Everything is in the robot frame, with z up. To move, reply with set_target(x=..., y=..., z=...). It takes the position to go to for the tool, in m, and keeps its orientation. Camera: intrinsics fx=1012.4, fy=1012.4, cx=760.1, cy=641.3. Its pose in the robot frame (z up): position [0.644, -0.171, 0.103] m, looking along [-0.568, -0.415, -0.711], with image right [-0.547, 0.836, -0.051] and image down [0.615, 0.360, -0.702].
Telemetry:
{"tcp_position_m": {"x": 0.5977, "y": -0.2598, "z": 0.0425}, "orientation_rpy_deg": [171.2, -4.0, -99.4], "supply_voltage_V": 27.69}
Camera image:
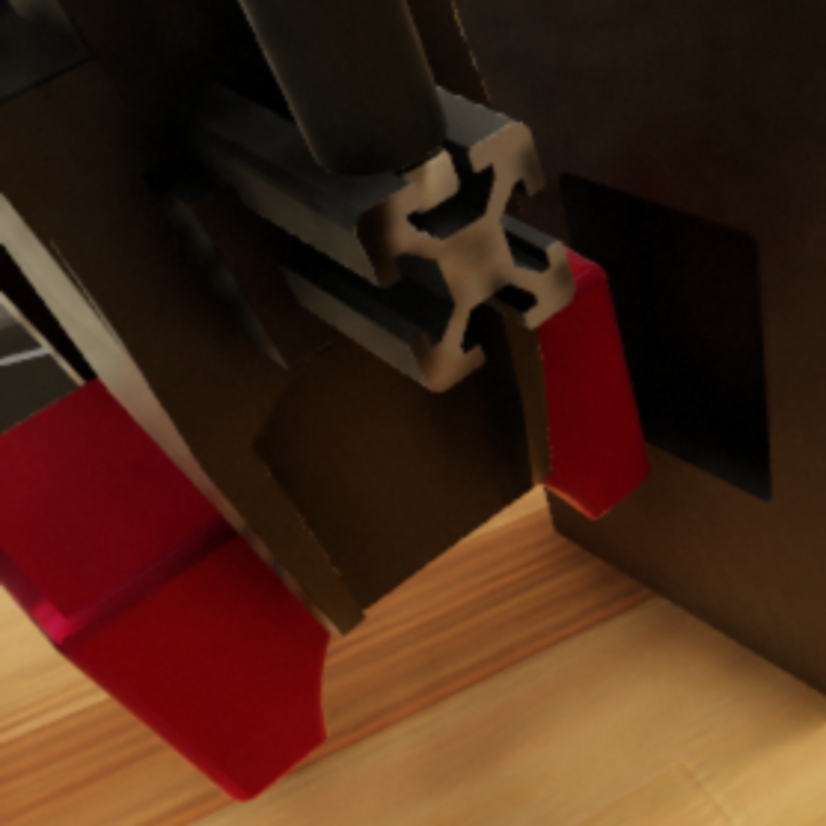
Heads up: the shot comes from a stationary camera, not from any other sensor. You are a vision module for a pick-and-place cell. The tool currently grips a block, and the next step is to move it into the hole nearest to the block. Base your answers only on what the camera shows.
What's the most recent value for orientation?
[171.2, -4.0, -99.4]
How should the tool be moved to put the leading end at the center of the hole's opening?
set_target(x=0.5949, y=-0.2445, z=0.0436)
